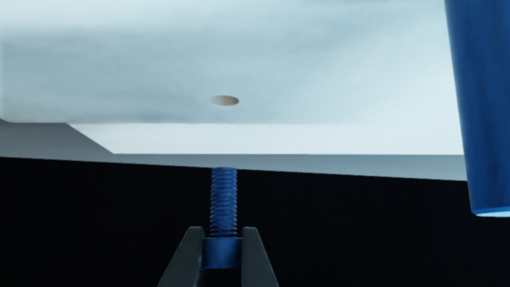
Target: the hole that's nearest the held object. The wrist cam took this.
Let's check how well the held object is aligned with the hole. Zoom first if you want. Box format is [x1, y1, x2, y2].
[100, 7, 380, 287]
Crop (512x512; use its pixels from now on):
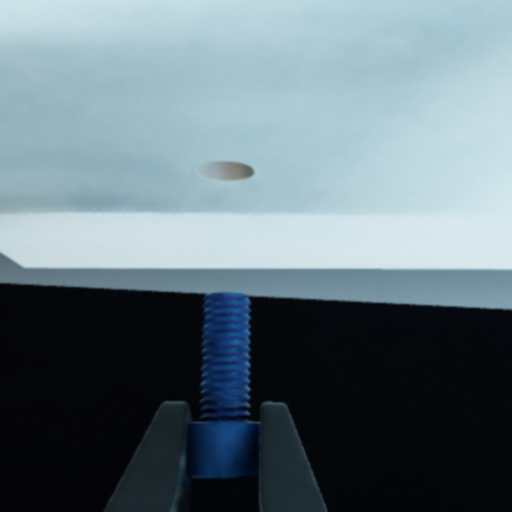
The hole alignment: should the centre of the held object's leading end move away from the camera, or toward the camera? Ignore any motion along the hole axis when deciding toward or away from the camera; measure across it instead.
Toward
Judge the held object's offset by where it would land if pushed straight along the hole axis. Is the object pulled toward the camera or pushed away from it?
pushed
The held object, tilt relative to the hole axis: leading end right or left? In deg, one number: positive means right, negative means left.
-0.2
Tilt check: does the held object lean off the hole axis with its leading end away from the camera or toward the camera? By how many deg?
Away, 0.9 degrees
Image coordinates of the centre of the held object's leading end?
[226, 297]
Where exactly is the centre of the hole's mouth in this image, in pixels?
[225, 172]
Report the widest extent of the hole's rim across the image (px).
57 px
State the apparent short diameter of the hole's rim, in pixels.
19 px
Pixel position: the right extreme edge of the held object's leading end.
[251, 297]
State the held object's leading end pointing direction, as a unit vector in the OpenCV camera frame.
[-0.01, -0.97, 0.25]
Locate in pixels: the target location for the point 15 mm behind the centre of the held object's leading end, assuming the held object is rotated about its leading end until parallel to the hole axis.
[225, 390]
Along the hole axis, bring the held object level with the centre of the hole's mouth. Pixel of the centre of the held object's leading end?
[228, 190]
